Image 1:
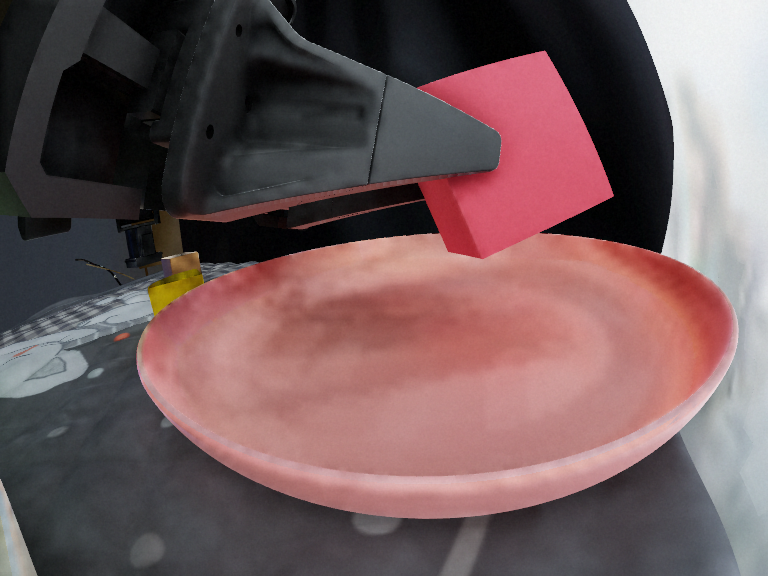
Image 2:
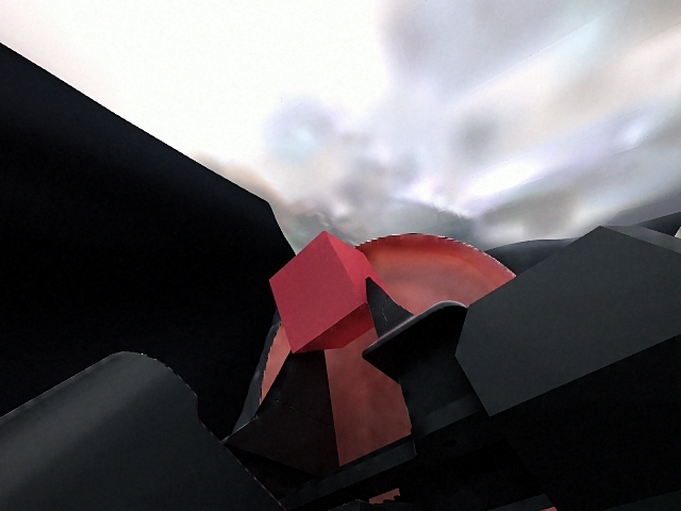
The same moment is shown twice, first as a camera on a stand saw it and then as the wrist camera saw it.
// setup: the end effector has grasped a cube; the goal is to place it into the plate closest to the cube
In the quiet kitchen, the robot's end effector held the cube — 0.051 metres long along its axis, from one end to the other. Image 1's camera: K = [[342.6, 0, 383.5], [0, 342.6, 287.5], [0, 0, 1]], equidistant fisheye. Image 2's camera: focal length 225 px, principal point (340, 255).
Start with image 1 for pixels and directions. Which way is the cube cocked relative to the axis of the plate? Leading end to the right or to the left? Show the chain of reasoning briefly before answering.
Leading end at (522, 227)
50 mm back along its center line: (462, 99)
If it were straight, that would be at (510, 88)
The difference has a component of 49.3 px to the left
At about 2.81 px/mm, that's 49.3 / 2.81 = 17.5 mm
Its back end leans asin(17.5 / 50) = 20° that way, so its leading end points to the right
Answer: Right
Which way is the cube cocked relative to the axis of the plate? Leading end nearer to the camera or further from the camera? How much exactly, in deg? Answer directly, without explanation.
Nearer, 1°
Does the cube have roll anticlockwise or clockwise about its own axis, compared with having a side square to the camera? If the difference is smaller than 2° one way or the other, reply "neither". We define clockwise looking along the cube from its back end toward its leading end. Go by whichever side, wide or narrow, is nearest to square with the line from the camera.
Anticlockwise
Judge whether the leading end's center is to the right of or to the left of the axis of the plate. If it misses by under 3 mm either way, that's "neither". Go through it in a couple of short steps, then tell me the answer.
Leading end at (522, 227), plate at (433, 266)
Gap along the axis ≈ 12.7 mm
Pushed straight in, it lands at (523, 262)
Its miss has a component of 90.0 px to the right
Scale that way ≈ 2.75 px/mm
Offset = 90.0 / 2.75 = 32.7 mm
Answer: Right
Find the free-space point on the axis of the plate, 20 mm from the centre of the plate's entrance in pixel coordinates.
(429, 210)
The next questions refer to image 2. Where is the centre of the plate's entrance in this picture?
(366, 349)
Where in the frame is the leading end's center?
(353, 298)
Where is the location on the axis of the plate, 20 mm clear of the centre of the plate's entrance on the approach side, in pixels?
(351, 339)
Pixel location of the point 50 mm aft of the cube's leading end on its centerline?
(309, 289)
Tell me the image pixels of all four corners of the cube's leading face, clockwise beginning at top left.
(317, 290), (363, 252), (400, 310), (342, 348)
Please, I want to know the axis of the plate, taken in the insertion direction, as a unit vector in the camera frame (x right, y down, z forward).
[0.55, 0.56, 0.62]
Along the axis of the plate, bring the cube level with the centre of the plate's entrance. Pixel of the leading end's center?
(362, 306)
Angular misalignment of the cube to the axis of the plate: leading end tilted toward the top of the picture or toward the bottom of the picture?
Up
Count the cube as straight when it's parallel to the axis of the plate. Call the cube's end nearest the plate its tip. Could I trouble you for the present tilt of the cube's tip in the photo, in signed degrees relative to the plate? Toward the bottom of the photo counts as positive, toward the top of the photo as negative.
-15°
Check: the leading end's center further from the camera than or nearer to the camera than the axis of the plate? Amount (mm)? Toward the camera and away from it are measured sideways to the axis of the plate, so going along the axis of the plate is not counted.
Further, 24.1 mm
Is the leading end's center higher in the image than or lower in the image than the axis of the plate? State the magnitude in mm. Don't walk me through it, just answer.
Higher, 22.2 mm
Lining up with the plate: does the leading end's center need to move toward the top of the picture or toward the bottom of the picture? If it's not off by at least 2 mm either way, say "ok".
Down
